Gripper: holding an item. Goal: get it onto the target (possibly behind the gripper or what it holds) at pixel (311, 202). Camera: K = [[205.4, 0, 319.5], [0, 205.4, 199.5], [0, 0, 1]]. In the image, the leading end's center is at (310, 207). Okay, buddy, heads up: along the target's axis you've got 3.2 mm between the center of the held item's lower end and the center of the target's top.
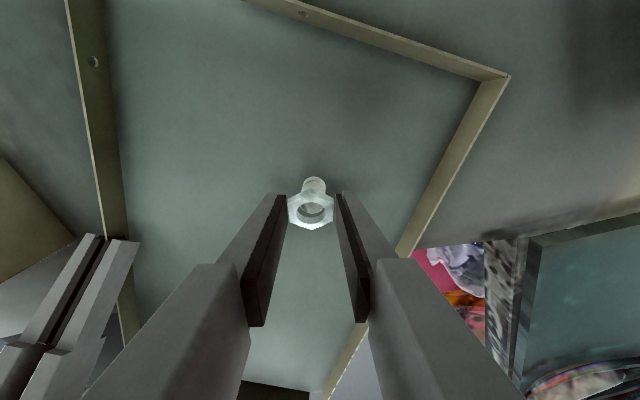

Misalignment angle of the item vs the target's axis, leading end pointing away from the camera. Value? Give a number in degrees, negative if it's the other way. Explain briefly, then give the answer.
If it were straight, the item would be seen about 27° from end-on
It's seen about 42° from end-on
Its back end leans 42 - 27 = 15° further from the camera, so its leading end points nearer to the camera
Answer: -15
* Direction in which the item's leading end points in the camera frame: [-0.04, -0.64, 0.77]
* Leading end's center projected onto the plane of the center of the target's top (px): (311, 203)
